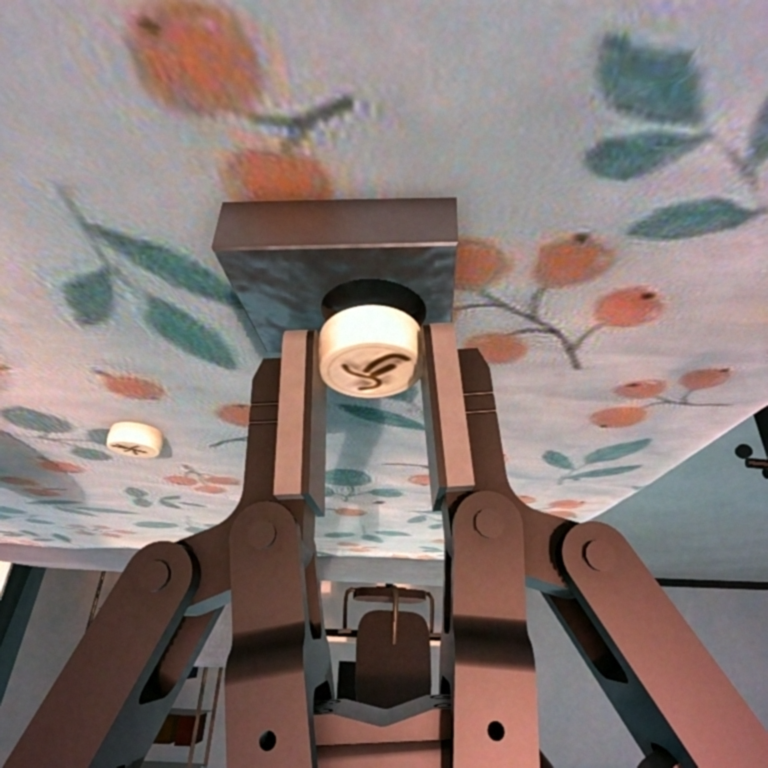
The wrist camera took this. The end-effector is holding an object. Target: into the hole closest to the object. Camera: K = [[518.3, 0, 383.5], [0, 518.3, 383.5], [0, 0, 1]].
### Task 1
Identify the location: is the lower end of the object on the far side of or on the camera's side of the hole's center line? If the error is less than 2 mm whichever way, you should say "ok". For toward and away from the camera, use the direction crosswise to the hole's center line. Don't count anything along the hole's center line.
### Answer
camera's side
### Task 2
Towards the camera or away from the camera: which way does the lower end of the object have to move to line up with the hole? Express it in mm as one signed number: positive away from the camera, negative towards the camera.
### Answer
7.3
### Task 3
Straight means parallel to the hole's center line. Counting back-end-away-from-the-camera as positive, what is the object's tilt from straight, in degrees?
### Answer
-5 degrees
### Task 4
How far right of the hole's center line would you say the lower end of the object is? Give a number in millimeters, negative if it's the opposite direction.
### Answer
-0.4
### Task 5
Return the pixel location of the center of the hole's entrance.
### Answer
(373, 312)
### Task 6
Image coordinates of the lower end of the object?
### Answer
(370, 337)
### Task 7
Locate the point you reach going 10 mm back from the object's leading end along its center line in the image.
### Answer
(371, 372)
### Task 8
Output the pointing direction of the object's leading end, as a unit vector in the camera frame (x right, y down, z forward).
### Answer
[-0.04, -0.85, 0.53]
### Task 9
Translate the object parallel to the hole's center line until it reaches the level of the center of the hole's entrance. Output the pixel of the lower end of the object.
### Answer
(373, 295)
